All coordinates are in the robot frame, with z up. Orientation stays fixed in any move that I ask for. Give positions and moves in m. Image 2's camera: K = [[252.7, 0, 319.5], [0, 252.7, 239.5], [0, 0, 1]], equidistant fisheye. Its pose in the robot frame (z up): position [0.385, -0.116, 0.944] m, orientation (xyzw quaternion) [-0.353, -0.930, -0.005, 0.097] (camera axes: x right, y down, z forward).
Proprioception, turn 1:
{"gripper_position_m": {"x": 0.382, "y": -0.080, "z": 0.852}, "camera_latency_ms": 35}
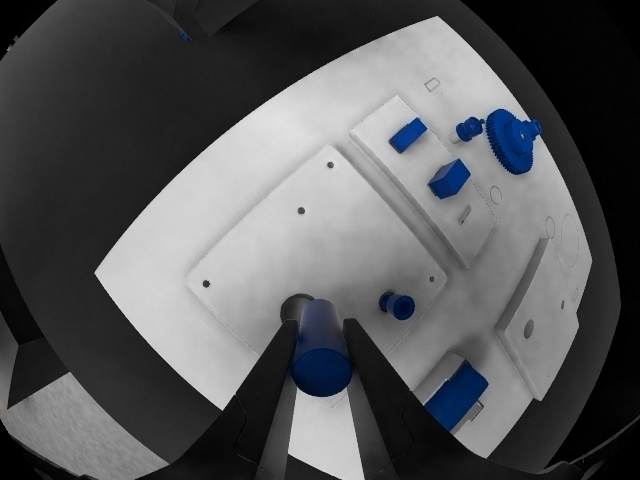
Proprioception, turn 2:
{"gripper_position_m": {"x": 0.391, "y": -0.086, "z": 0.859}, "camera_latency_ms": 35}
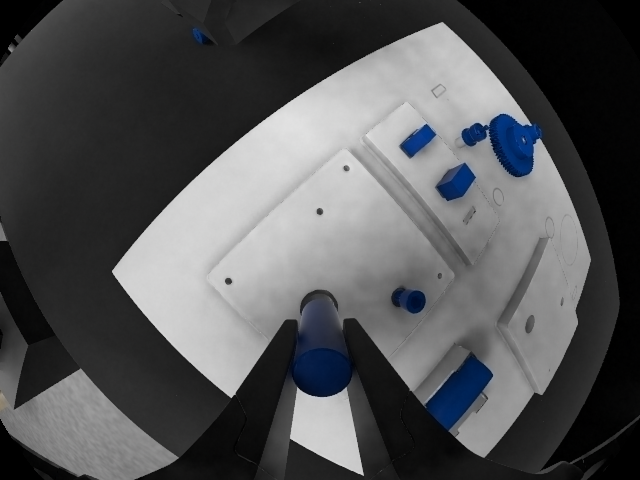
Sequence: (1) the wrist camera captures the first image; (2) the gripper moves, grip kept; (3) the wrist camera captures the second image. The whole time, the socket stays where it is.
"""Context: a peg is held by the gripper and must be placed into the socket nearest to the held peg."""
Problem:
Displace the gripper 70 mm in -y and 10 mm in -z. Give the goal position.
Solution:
{"x": 0.391, "y": -0.156, "z": 0.849}

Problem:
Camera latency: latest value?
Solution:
35 ms

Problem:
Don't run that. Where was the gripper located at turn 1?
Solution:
{"x": 0.382, "y": -0.080, "z": 0.852}
